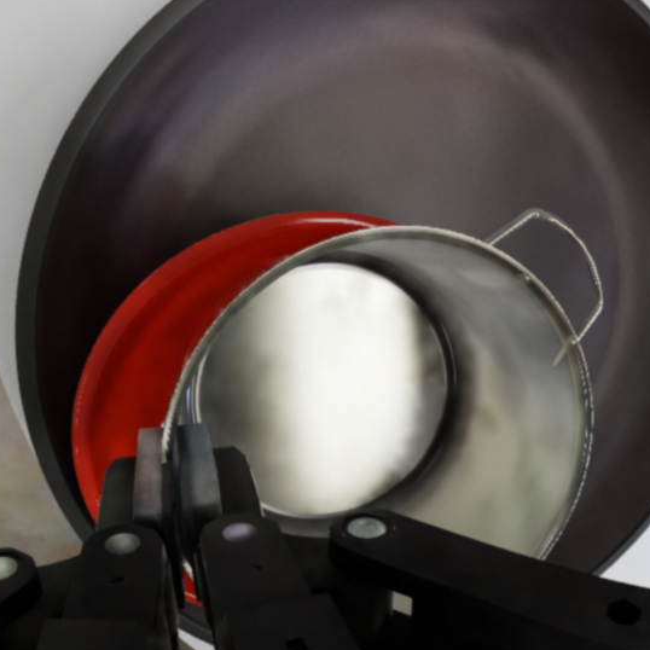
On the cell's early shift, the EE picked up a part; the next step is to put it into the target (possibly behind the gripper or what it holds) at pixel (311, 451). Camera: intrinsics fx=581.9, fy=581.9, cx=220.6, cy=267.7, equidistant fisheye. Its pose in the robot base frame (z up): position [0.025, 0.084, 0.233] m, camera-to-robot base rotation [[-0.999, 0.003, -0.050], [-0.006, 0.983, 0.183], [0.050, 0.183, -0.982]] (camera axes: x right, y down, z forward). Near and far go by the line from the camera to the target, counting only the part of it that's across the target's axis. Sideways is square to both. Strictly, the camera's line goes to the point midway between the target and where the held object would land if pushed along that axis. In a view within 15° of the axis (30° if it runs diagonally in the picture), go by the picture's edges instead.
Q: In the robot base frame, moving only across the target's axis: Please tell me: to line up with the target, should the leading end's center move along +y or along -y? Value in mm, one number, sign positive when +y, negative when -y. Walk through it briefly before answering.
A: Move right ≈ -12.1 mm, along [-0.90, -0.44, 0.00]
Move to the far side ≈ 22.3 mm, along [-0.44, 0.90, 0.00]
y: -12.1 × -0.44 + 22.3 × 0.9 = 25.4 mm
Final answer: 25.4
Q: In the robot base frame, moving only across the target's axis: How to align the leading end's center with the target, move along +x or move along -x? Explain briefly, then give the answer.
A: Move right ≈ -12.1 mm, along [-0.90, -0.44, 0.00]
Move to the far side ≈ 22.3 mm, along [-0.44, 0.90, 0.00]
x: -12.1 × -0.9 + 22.3 × -0.44 = 1.1 mm
Final answer: +x
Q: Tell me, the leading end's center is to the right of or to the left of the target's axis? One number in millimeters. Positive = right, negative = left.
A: 12.1
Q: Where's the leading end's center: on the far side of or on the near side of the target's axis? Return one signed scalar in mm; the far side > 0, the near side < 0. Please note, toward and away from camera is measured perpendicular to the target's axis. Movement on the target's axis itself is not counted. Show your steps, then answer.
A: Leading end at [327, 396], target at [311, 451]
Gap along the axis ≈ 11.7 mm
Pushed straight in, it lands at [319, 382]
Its miss has a component of 58.5 px to the near side
Scale that way ≈ 2.62 px/mm
Offset = 58.5 / 2.62 = 22.3 mm
Final answer: -22.3
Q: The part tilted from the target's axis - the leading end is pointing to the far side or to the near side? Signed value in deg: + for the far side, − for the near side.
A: 10
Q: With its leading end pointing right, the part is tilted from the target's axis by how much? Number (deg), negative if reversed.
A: -4
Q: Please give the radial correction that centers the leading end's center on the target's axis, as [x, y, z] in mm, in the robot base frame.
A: [1.1, 25.3, 0.0]
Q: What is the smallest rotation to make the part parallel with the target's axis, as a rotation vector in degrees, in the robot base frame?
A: [-11, 0, 0]
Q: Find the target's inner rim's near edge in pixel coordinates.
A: [213, 250]
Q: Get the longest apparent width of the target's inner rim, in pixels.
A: 433 px
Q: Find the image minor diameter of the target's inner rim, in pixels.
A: 372 px
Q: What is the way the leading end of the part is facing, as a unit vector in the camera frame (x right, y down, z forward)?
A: [-0.04, 0.00, 1.00]
